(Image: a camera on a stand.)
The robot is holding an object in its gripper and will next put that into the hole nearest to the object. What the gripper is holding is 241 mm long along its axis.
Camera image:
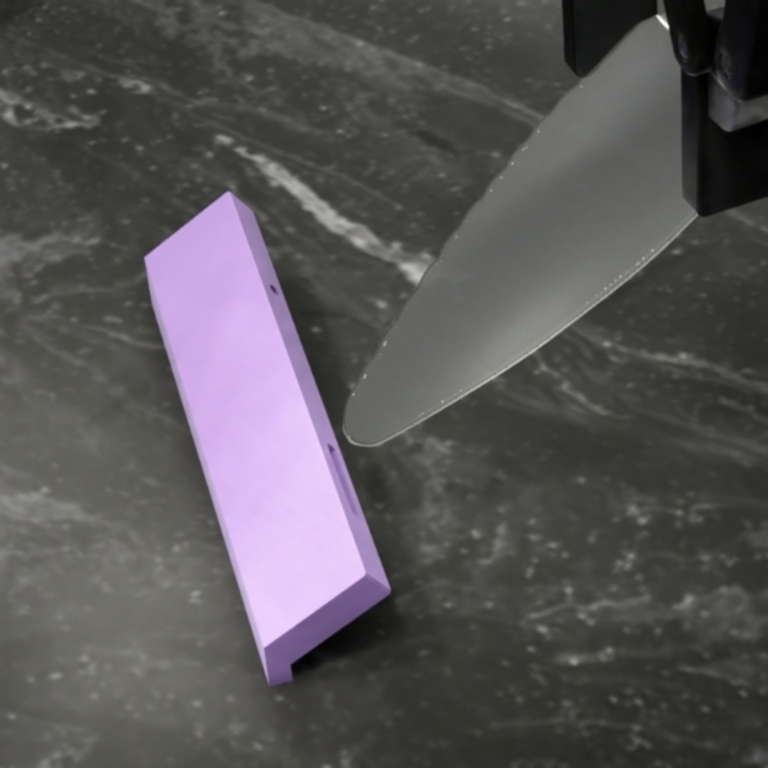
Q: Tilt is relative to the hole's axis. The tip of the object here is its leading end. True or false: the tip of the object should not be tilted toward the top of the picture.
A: False

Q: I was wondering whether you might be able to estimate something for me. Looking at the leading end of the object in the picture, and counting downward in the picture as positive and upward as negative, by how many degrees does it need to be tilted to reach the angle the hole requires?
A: -5.7°

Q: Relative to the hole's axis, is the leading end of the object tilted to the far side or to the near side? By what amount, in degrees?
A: near side, 5.0°

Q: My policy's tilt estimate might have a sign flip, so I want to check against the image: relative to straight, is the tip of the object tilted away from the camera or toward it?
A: The tip is tilted toward the camera.

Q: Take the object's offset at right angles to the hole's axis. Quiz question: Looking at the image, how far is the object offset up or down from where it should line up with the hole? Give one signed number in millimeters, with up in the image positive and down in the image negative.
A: +8.0 mm

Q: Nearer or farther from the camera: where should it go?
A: nearer

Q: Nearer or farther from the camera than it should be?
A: farther

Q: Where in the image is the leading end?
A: [345, 435]

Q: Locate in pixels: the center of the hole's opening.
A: [342, 479]

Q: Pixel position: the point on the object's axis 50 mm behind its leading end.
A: [501, 293]

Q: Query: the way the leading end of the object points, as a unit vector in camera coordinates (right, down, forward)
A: [-0.73, 0.66, 0.18]

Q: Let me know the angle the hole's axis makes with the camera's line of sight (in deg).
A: 72.2°

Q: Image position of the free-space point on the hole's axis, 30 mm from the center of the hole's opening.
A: [442, 406]

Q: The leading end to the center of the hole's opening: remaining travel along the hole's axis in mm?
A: 6.0 mm

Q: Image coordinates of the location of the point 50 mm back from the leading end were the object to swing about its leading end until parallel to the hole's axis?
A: [512, 312]

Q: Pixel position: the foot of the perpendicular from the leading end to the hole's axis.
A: [362, 465]

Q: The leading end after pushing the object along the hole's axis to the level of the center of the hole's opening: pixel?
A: [325, 450]
